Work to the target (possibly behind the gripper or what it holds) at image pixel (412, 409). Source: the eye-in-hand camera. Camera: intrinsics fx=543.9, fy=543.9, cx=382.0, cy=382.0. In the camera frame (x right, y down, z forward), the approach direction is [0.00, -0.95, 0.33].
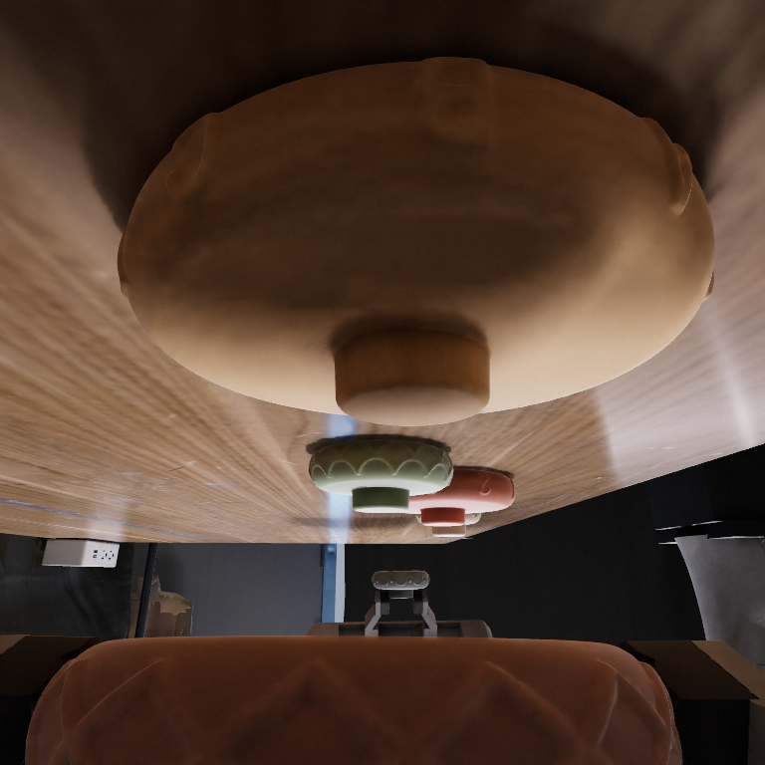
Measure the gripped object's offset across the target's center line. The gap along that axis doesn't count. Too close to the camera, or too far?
Too close.
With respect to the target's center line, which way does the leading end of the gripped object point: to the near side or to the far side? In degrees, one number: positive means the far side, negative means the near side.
8
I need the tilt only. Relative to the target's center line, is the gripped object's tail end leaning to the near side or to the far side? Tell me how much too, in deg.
8 deg to the near side
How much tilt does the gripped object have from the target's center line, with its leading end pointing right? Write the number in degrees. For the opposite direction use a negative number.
0
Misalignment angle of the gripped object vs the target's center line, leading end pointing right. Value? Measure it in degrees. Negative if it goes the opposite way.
0
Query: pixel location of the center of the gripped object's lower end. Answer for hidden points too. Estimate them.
(361, 644)
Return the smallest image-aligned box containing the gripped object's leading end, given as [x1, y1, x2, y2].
[86, 633, 631, 648]
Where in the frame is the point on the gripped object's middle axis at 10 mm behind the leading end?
(360, 728)
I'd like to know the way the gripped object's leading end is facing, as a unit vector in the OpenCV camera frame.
[0.01, -0.89, 0.45]
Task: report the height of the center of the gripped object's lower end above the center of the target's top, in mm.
35
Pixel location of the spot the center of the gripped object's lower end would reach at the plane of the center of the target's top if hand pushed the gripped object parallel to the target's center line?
(365, 403)
